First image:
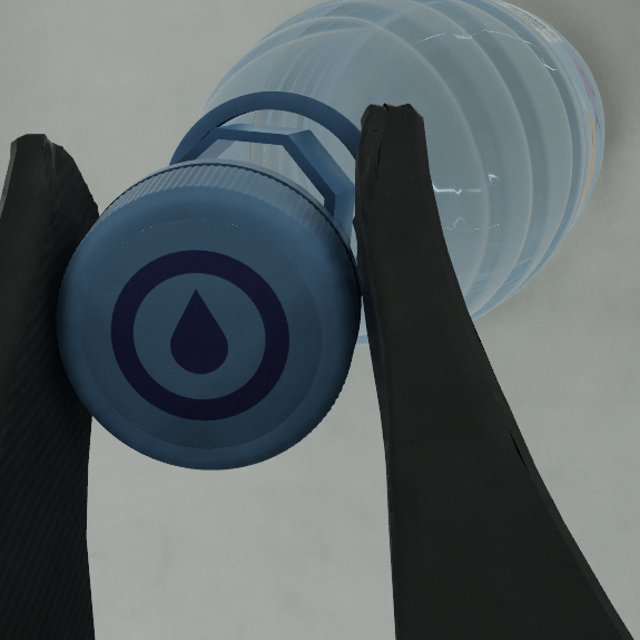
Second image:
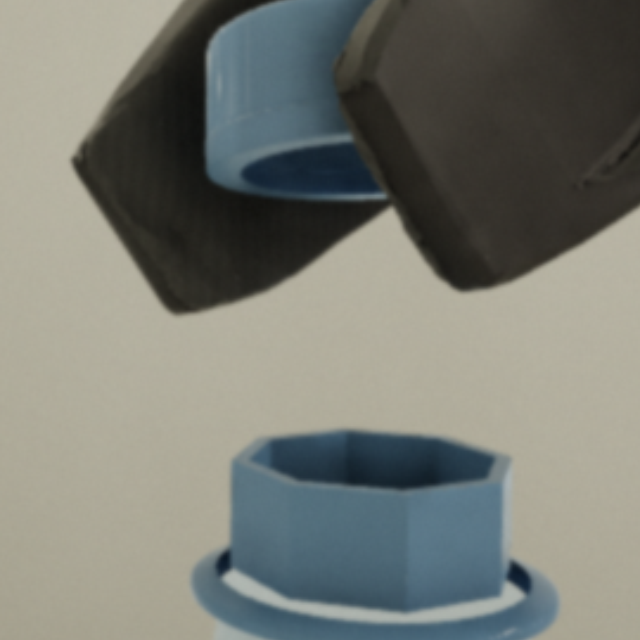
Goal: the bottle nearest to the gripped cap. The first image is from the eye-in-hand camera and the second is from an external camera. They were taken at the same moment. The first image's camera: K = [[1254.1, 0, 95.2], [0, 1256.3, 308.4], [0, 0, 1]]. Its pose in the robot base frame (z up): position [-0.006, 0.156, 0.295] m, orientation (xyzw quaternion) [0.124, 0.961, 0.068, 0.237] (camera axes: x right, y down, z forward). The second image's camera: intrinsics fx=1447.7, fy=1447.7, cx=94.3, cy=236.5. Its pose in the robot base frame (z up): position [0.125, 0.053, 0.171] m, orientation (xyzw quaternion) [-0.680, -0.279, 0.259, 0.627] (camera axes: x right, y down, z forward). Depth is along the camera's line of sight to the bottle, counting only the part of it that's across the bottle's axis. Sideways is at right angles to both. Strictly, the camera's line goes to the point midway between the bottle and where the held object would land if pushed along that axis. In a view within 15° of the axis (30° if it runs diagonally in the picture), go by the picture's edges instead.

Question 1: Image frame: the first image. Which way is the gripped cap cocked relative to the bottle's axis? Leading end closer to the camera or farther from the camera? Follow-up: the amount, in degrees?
9° farther

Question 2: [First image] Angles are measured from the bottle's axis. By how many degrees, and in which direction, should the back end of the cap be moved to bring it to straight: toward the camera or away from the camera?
9°, away from the camera

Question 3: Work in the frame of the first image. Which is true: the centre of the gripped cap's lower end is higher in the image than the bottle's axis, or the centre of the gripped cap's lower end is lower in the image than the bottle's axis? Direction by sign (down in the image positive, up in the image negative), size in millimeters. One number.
+7.0

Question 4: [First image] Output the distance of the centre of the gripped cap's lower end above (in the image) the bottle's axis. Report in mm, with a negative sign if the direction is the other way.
-7.0

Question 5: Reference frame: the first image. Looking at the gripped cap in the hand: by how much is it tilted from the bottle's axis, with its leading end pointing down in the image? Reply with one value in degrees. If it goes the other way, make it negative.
-11

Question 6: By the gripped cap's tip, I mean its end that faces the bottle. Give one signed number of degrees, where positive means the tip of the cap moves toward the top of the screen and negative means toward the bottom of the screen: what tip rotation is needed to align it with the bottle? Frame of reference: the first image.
-11

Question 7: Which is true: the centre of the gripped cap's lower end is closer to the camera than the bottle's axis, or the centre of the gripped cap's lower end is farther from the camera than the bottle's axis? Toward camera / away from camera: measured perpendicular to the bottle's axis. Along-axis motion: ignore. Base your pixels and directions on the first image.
closer
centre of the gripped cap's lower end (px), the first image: [217, 297]
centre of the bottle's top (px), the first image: [242, 221]
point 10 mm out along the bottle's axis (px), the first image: [215, 232]
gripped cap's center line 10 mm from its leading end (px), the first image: [203, 326]
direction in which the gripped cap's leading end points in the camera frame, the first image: [0.23, -0.30, 0.92]
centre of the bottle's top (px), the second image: [372, 458]
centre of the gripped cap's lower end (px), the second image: [373, 169]
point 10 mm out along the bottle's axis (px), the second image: [373, 348]
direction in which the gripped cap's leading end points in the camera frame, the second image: [0.01, 0.99, -0.16]
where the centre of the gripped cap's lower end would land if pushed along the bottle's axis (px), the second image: [369, 439]
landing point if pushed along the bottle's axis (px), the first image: [288, 261]

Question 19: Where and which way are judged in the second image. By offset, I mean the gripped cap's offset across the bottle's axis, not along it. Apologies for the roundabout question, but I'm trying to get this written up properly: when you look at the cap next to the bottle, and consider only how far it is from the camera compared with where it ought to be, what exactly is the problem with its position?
It's too far from the camera
